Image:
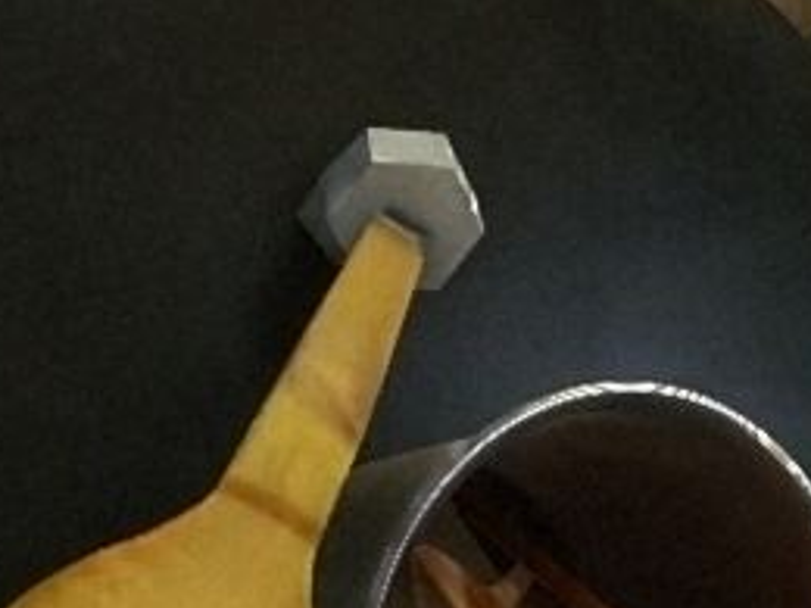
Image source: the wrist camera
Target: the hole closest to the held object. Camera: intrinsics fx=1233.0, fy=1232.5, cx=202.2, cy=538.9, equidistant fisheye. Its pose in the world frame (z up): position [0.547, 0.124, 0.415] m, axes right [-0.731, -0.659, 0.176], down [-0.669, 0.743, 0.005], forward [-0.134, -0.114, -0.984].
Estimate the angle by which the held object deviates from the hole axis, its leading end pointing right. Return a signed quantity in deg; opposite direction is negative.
11

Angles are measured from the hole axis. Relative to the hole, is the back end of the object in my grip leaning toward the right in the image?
No

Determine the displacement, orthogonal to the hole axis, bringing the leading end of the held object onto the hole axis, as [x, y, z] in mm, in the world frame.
[-0.2, -3.3, 2.5]

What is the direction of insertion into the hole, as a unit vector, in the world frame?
[0.25, -0.60, -0.76]

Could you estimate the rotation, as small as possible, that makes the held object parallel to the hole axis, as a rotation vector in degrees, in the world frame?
[4, -9, 9]

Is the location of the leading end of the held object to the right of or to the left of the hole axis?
Left

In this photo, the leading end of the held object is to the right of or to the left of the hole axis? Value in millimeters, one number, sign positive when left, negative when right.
3

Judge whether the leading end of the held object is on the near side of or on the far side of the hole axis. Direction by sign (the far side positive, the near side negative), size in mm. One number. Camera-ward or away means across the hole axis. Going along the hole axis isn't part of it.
2

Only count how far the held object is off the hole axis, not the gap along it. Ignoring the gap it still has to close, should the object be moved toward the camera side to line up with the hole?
Yes

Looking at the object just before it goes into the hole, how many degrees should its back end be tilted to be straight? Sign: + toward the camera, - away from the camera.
-7°

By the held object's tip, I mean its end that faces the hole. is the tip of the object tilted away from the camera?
yes
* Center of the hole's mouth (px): (406, 227)
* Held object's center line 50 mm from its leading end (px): (368, 297)
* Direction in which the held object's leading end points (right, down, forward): [0.30, -0.53, 0.79]
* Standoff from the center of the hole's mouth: 3 mm
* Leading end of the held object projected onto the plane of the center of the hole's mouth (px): (396, 235)
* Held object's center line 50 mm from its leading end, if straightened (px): (406, 314)
